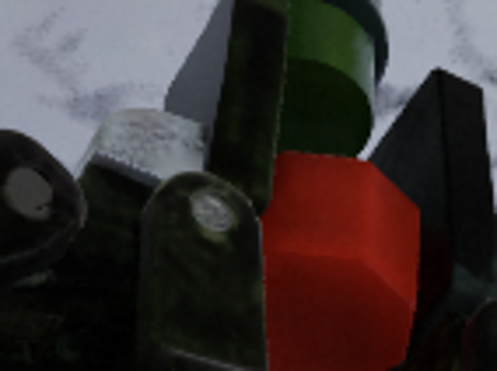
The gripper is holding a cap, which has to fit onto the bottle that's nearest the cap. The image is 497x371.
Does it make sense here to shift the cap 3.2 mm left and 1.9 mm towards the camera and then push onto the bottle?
Yes. It's already straight, so go ahead.

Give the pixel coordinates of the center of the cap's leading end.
[314, 228]

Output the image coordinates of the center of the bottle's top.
[292, 120]

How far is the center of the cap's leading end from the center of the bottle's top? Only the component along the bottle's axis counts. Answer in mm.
15.9 mm

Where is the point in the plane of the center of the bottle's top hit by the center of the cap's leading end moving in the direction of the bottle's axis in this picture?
[317, 133]
